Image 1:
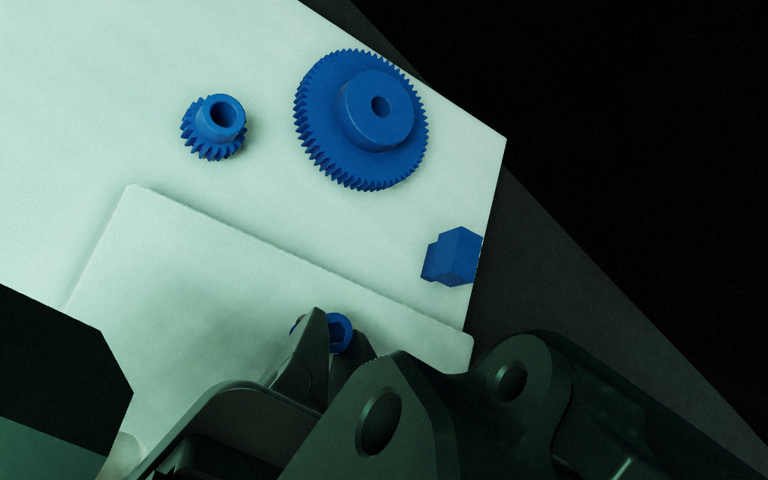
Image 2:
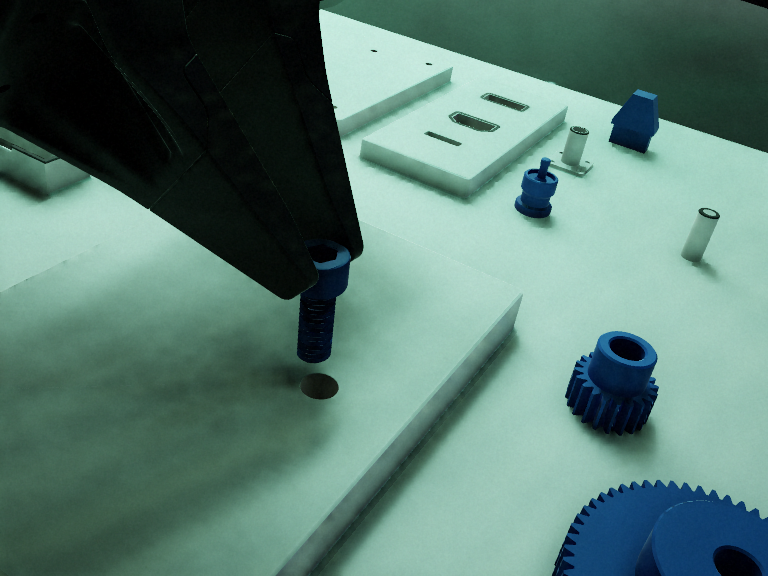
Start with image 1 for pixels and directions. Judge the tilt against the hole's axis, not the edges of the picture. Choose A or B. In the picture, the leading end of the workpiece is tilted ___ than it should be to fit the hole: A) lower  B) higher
B

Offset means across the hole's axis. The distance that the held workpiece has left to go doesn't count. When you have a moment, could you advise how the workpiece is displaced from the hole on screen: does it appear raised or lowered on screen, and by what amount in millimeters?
Lowered, 2.5 mm

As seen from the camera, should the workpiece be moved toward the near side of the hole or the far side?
far
